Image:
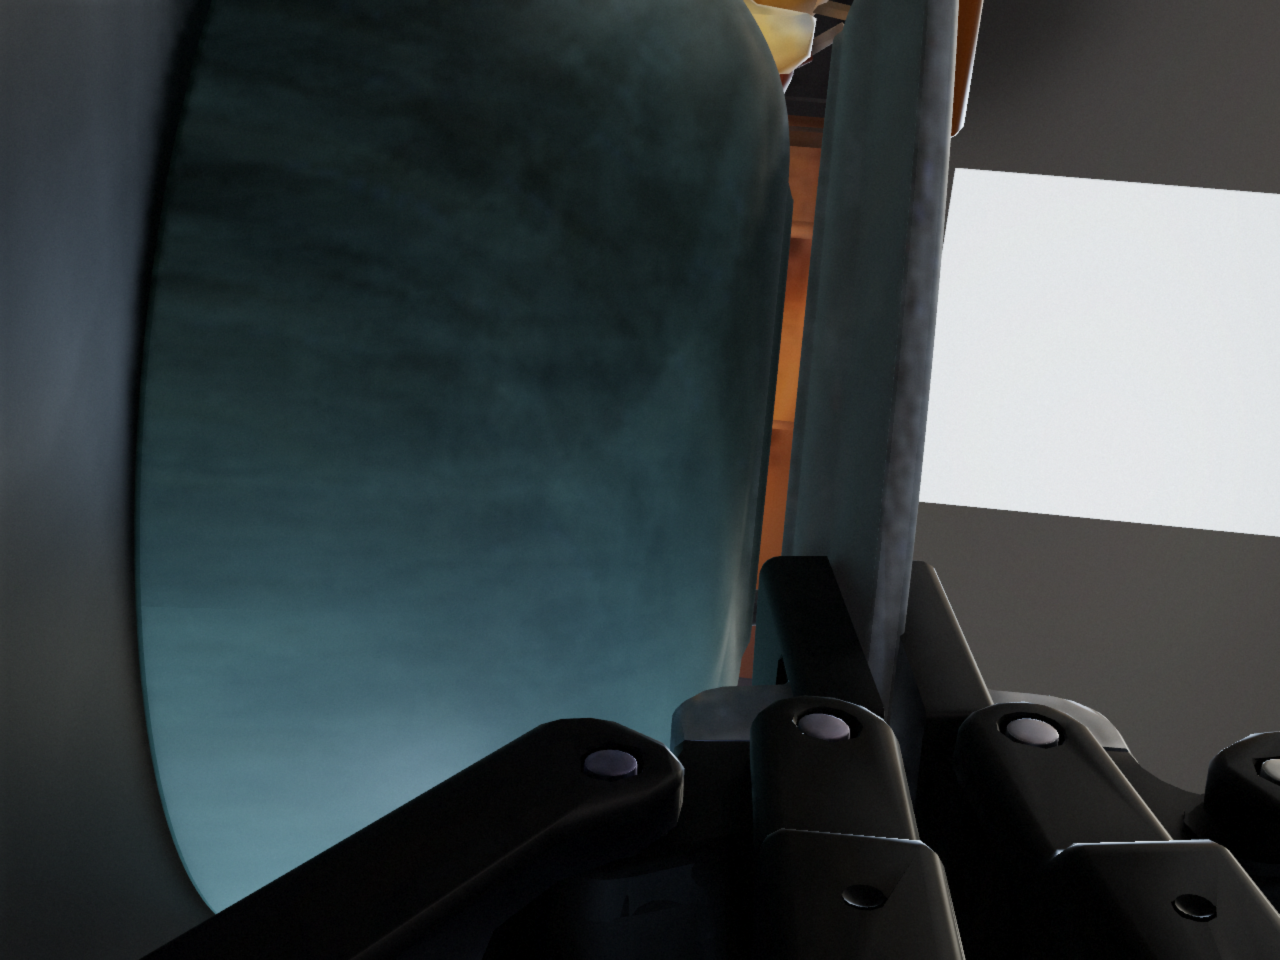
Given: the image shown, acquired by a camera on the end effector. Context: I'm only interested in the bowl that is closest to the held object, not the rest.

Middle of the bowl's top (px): (771, 422)
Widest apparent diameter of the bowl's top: 479 px
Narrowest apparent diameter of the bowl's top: 4 px
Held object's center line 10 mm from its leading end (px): (856, 453)
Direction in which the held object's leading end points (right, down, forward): [-0.99, -0.10, 0.10]
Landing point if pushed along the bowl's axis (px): (769, 445)
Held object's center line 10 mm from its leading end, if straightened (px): (856, 453)
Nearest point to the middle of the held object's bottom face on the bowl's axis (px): (796, 424)

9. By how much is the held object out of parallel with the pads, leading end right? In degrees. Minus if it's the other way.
-80.8

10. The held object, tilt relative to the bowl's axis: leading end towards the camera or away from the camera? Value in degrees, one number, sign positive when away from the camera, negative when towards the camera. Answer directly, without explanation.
1.5
